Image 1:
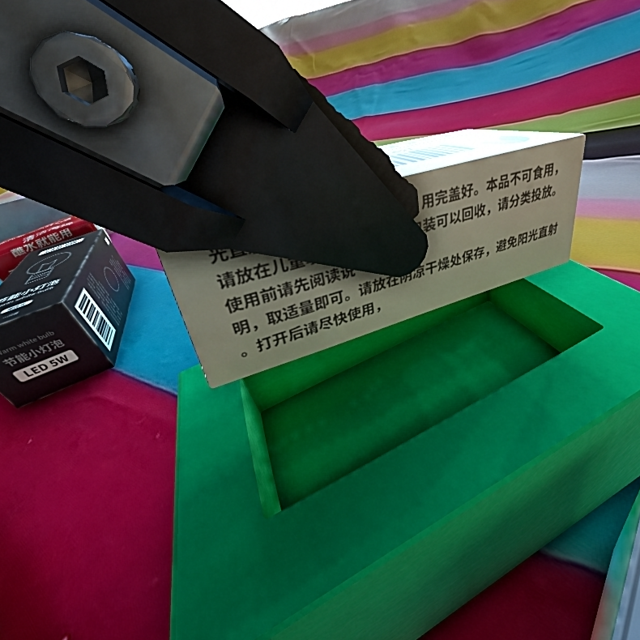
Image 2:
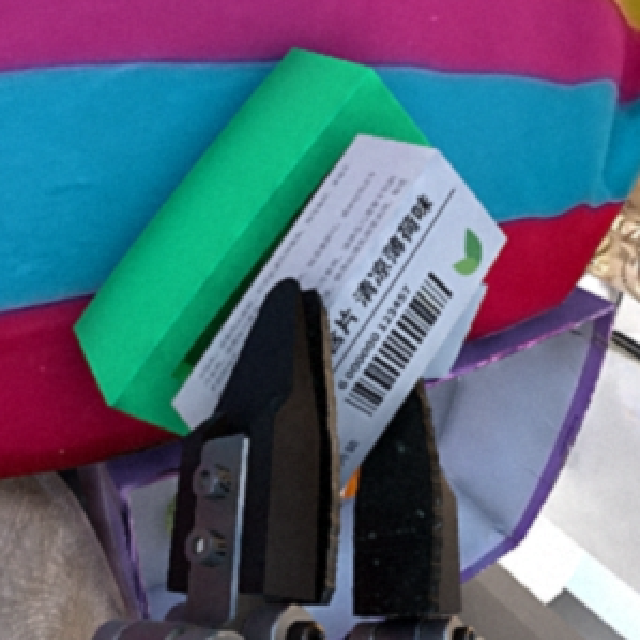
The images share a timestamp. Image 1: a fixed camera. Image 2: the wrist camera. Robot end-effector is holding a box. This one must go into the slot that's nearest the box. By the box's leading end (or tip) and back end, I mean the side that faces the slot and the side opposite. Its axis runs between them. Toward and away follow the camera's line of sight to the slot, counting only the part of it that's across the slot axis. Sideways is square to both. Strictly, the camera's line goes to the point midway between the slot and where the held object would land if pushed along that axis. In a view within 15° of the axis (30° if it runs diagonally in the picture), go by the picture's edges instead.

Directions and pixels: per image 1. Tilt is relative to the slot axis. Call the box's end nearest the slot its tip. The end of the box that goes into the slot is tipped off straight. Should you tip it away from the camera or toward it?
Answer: away

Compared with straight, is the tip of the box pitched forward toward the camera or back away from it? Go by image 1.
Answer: The tip is pitched forward toward the camera.

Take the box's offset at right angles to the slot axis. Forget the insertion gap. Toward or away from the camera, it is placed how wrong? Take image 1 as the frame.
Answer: Too far away from the camera

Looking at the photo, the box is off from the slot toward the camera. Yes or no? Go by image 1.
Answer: No

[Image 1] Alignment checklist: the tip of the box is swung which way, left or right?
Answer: left

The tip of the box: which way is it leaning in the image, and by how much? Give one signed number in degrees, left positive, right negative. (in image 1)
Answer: 4°

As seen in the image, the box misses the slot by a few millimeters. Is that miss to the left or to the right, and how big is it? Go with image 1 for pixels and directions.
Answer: To the left, 4 mm

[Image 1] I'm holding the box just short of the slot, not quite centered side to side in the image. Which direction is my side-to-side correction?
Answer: Rightward.

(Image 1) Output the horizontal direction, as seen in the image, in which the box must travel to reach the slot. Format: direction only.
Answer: right
